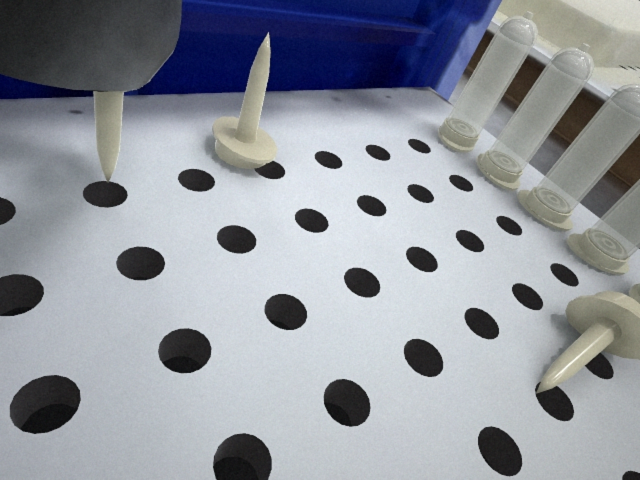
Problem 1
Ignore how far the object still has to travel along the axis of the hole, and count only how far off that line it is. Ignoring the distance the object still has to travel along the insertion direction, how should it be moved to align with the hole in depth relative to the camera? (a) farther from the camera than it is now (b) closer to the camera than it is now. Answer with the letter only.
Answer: b
